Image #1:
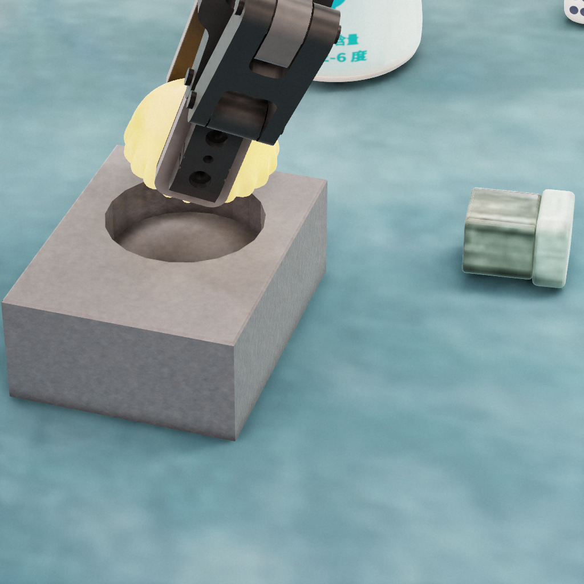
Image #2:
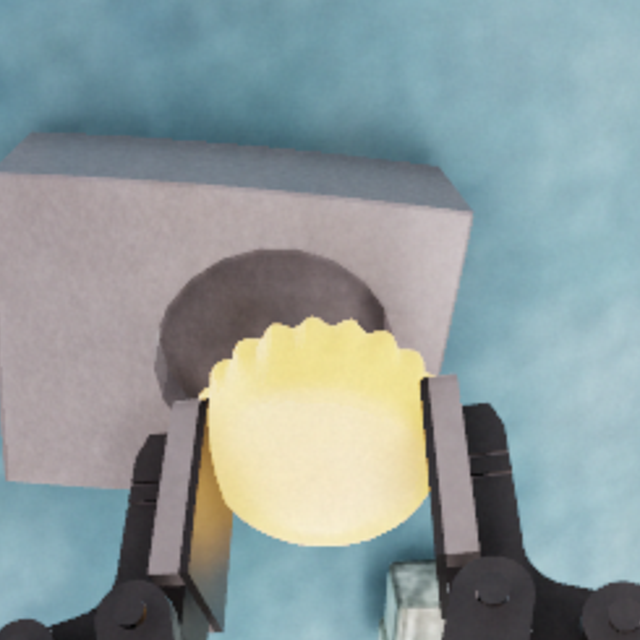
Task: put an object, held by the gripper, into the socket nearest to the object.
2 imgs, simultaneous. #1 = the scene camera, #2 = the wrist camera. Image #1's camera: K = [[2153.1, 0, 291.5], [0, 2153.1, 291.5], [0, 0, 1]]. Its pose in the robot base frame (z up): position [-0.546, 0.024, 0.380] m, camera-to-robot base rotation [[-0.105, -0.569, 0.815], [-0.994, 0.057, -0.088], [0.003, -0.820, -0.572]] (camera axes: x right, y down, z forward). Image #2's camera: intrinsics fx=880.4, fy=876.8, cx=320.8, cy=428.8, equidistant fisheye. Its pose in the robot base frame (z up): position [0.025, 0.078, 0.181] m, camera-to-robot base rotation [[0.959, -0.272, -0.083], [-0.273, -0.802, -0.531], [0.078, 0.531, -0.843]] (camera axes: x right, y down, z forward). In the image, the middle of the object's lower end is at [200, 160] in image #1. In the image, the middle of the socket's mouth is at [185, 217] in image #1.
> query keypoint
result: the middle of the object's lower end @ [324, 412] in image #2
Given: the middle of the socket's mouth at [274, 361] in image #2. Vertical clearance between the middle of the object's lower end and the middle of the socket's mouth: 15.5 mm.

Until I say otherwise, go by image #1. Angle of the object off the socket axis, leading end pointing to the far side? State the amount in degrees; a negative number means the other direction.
+8

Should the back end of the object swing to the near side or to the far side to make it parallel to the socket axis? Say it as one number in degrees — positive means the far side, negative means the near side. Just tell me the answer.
+8

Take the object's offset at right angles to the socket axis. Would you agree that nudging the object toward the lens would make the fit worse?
No

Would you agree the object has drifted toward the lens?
No
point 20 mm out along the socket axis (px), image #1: [183, 161]
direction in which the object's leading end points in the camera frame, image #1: [-0.11, 0.73, 0.67]
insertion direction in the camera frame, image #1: [0.00, 0.82, 0.57]
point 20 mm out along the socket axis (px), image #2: [278, 412]
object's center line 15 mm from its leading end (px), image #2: [321, 465]
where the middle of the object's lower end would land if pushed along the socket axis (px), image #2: [318, 373]
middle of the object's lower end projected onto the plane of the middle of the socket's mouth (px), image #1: [201, 203]
